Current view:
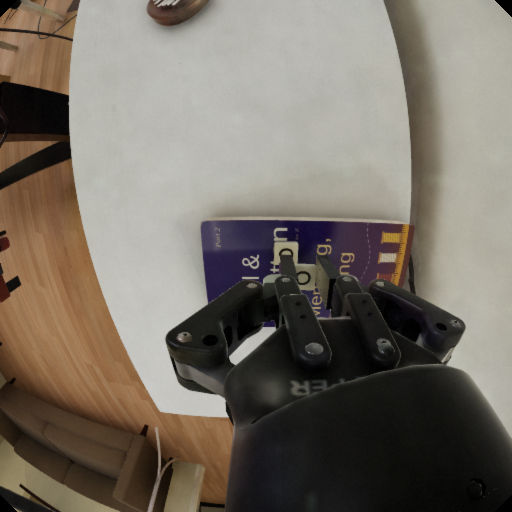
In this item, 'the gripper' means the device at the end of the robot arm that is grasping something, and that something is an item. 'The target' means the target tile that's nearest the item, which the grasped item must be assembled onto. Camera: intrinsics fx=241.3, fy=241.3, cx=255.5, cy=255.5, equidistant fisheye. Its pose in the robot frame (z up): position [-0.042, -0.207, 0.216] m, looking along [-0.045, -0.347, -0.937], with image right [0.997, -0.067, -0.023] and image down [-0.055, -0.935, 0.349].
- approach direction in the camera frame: [0.02, -0.35, 0.94]
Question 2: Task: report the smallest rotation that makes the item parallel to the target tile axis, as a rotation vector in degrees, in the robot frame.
[5, 0, 0]
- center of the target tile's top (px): (286, 254)
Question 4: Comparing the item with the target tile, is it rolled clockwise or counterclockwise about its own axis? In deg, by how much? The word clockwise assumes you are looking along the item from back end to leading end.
clockwise, 1 degree
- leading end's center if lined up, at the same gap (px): (289, 265)
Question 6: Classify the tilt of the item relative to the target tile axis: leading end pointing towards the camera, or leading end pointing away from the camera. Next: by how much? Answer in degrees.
Hard to tell from this view: probably between 5 degrees towards and 23 degrees away. A closer look or another angle would help.
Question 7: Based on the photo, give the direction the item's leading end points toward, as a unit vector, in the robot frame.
[0.00, -0.08, -1.00]
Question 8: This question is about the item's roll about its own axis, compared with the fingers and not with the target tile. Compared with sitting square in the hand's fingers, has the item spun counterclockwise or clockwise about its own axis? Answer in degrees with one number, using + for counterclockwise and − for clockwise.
-1
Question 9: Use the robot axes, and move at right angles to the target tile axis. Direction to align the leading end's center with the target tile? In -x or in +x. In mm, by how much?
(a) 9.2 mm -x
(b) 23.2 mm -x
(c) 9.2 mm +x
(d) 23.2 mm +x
a
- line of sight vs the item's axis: 22 degrees
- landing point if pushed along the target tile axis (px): (297, 264)
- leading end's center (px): (301, 276)
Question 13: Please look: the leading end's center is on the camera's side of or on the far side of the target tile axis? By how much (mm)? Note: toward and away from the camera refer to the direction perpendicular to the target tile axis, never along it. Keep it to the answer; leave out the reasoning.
far side, 11.3 mm
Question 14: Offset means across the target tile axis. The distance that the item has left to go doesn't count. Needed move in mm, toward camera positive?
11.3 mm
